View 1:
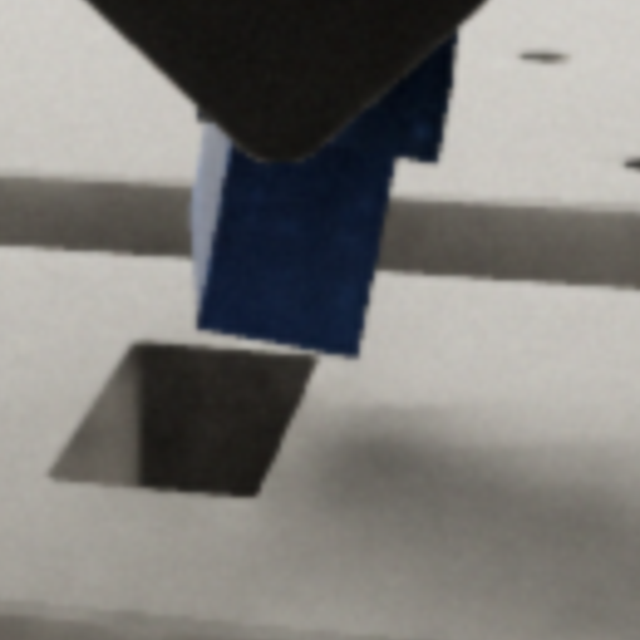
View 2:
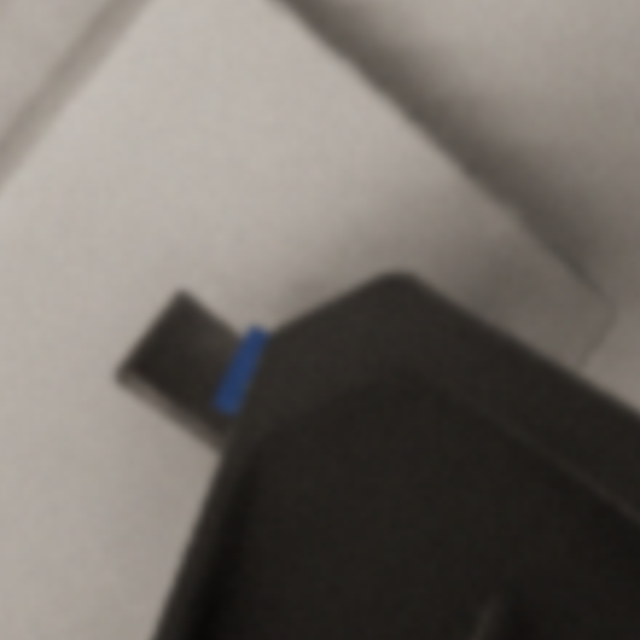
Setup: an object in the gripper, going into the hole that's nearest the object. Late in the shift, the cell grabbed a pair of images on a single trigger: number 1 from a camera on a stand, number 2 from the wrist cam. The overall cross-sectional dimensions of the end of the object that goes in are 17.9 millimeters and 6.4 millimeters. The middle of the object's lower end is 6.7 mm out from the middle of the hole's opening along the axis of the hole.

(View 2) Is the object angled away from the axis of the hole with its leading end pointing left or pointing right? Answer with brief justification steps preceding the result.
Leading end at (325, 407)
10 mm back along its center line: (398, 437)
If it were straight, that would be at (385, 456)
The difference has a component of 14.5 px right
At about 13.26 px/mm, that's 14.5 / 13.26 = 1.1 mm
Its rear end leans asin(1.1 / 10) = 6° that way, so its leading end points left
Answer: Left
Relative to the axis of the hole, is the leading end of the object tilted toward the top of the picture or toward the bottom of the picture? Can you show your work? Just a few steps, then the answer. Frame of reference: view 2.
Leading end at (325, 407)
10 mm back along its center line: (398, 437)
If it were straight, that would be at (385, 456)
The difference has a component of 16.0 px toward the top of the picture
At about 13.65 px/mm, that's 16.0 / 13.65 = 1.2 mm
Its rear end leans asin(1.2 / 10) = 7° that way, so its leading end points toward the bottom of the picture
Answer: Down
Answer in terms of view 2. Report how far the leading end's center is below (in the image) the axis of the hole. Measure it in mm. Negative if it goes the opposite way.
-1.4
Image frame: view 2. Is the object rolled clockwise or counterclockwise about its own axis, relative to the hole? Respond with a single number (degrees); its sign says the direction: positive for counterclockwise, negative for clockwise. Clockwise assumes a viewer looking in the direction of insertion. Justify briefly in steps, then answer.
Across its leading end, its midline runs from (308, 447) to (342, 368)
Matched to the hole, that would run from (302, 444) to (347, 371)
So it's rolled about 10° counterclockwise
Answer: 10
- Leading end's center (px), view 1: (268, 278)
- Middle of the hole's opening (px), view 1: (190, 411)
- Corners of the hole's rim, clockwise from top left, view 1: (134, 339), (320, 352), (256, 496), (45, 477)
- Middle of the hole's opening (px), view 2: (243, 402)
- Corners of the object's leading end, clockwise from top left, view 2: (248, 323), (429, 410), (397, 486), (212, 405)
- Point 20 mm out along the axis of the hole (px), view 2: (353, 503)
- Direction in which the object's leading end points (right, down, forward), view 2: [-0.47, -0.09, 0.88]
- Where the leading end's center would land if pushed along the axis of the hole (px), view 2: (290, 379)
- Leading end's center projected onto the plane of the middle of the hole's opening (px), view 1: (268, 433)
